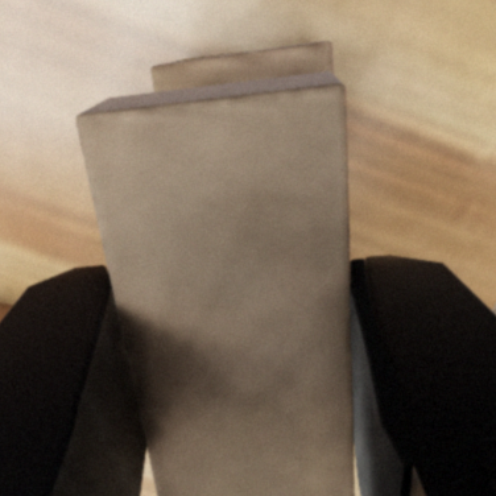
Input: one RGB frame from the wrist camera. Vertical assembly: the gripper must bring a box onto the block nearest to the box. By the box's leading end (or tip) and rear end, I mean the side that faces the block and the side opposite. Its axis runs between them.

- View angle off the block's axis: 8 deg

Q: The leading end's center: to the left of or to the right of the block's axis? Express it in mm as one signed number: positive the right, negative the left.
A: -0.9

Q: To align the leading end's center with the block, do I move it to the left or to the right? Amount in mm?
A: Right, 0.9 mm

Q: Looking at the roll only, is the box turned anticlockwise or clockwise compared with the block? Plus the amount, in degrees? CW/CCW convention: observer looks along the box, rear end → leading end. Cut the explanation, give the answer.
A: Clockwise, 1 deg
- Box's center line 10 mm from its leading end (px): (238, 334)
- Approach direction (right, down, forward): [0.04, -0.44, 0.90]
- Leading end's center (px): (241, 303)

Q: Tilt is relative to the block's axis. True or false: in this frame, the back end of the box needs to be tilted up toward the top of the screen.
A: True

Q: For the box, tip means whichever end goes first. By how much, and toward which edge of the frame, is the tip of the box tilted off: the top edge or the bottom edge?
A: 3° toward the top edge
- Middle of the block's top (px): (250, 150)

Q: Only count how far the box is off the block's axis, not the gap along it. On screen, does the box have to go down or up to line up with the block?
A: Up
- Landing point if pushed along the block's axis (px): (243, 254)
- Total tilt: 3 deg
